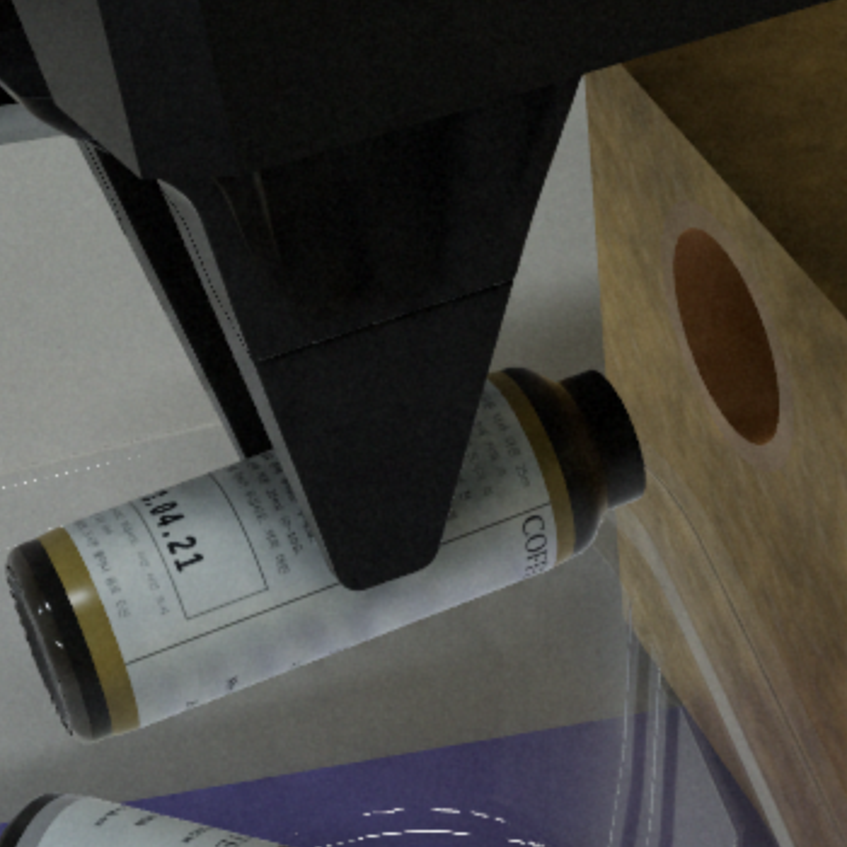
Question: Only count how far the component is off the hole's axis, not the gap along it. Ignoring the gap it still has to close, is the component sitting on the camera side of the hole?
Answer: No

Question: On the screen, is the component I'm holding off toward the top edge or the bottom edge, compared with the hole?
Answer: bottom
